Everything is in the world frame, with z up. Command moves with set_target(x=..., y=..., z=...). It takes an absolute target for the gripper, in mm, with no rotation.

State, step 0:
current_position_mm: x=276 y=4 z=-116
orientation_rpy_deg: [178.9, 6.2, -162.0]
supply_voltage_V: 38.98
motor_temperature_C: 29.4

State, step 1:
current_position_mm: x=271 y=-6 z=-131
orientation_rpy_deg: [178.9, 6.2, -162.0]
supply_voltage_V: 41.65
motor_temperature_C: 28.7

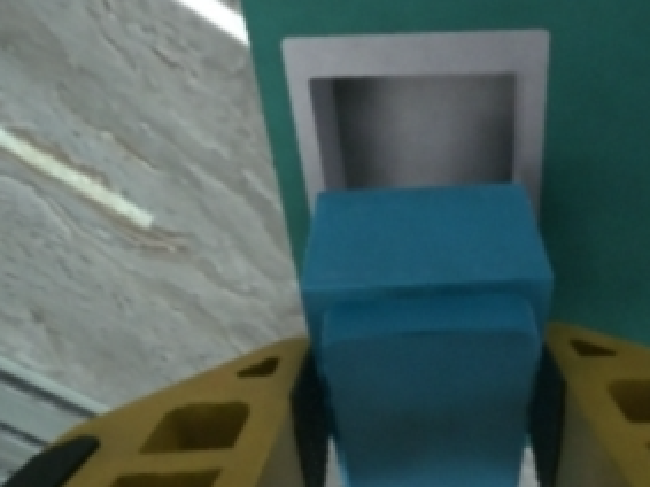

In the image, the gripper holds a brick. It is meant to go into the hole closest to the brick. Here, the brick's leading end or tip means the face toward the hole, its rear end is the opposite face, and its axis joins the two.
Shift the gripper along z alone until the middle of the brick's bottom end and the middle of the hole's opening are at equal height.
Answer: set_target(x=271, y=-6, z=-139)
